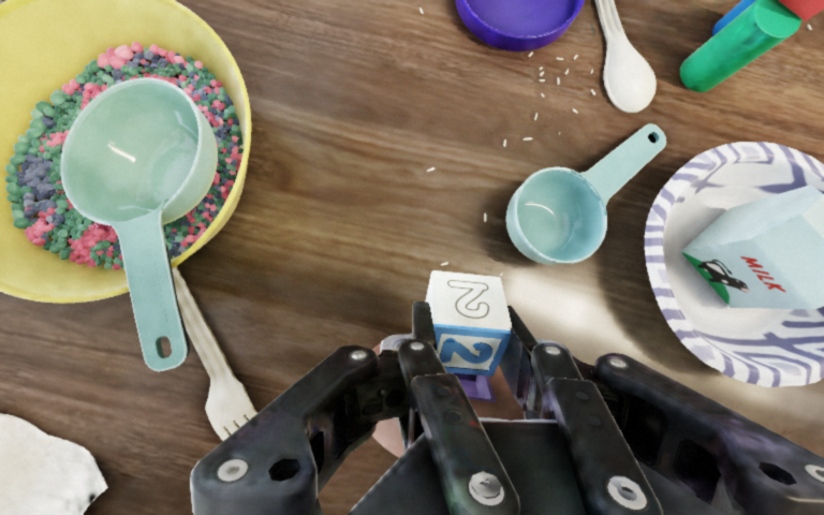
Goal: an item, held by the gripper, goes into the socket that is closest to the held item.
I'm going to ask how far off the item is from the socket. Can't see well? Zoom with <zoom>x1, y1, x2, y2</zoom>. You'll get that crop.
<zoom>310, 270, 490, 450</zoom>
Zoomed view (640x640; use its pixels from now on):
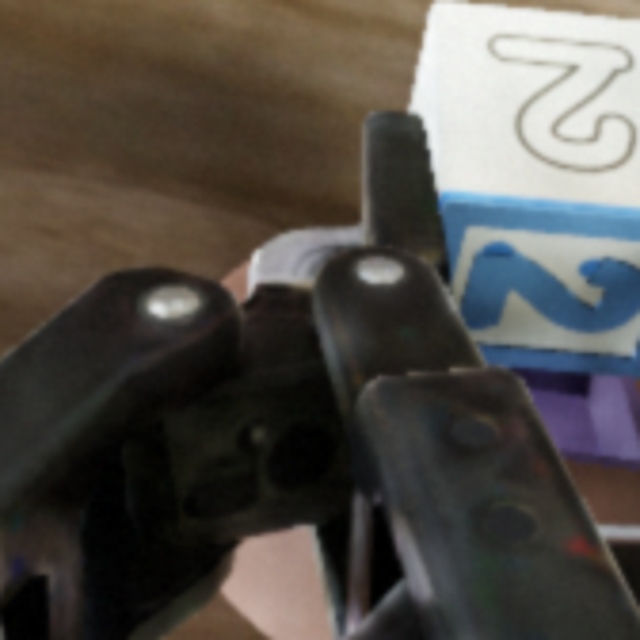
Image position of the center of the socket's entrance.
(500, 366)
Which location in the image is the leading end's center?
(517, 263)
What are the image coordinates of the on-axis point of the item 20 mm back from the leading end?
(549, 159)
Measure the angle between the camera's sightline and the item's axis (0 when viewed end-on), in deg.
39
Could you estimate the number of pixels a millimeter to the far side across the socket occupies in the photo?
4.0
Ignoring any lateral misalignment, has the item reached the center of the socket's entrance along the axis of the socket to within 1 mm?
No
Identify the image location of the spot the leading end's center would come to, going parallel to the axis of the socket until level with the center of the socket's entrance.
(497, 365)
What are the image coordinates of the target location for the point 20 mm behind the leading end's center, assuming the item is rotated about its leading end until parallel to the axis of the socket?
(544, 117)
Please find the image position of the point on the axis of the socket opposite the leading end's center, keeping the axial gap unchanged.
(520, 264)
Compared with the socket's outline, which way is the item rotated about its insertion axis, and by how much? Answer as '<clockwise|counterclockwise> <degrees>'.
counterclockwise 4
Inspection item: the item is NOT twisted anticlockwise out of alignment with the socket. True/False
False
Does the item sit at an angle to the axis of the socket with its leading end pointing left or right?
Left
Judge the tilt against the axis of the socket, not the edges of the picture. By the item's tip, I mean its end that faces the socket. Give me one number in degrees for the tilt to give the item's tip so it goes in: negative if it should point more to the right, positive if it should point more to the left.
-4°
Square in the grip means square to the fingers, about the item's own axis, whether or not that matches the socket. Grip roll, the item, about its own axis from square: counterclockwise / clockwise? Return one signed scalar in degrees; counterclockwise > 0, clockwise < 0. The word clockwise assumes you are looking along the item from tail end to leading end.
-1
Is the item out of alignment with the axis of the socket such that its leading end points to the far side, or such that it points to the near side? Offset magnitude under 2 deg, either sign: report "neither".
Far side
